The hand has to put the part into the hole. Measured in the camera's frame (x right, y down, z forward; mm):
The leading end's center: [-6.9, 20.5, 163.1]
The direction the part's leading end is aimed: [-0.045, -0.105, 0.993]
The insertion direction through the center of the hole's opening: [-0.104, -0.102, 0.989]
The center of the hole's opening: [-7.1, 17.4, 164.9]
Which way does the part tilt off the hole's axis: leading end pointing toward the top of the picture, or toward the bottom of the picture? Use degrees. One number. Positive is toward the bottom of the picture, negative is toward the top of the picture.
0
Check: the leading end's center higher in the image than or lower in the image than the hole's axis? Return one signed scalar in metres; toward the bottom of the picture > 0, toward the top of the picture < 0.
0.0029
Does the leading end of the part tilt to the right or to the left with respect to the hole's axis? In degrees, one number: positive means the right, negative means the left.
3
